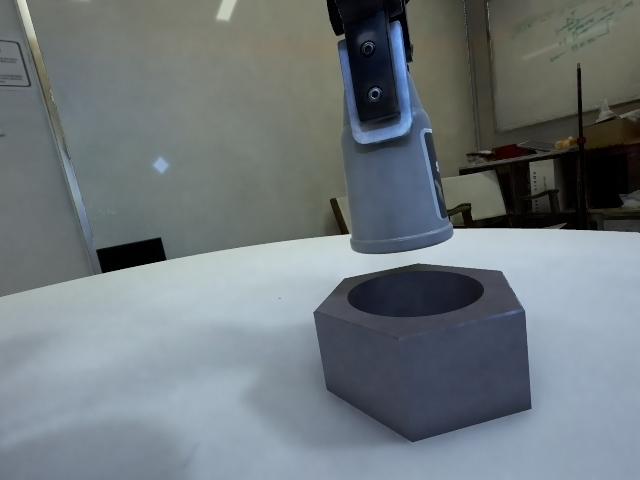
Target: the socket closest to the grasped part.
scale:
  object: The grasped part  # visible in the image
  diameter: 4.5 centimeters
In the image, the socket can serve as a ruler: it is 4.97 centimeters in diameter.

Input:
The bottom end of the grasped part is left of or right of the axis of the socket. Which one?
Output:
left
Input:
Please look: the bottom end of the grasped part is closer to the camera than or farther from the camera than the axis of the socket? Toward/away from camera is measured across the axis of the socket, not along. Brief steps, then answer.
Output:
Leading end at [400, 242], socket at [411, 289]
Gap along the axis ≈ 14.1 mm
Pushed straight in, it lands at [404, 272]
Its miss has a component of 18.1 px farther from the camera
Scale that way ≈ 0.74 px/mm
Offset = 18.1 / 0.74 = 24.5 mm
Answer: farther
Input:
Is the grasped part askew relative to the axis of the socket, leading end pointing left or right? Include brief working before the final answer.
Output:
Leading end at [400, 242]
30 mm back along its center line: [390, 176]
If it were straight, that would be at [392, 175]
The difference has a component of 2.0 px left
At about 2.35 px/mm, that's 2.0 / 2.35 = 0.9 mm
Its top leans asin(0.9 / 30) = 2° that way, so its leading end points right
Answer: right
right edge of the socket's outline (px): [481, 284]
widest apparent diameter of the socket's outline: 136 px
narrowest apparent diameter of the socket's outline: 46 px
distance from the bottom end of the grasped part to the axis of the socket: 24.7 mm
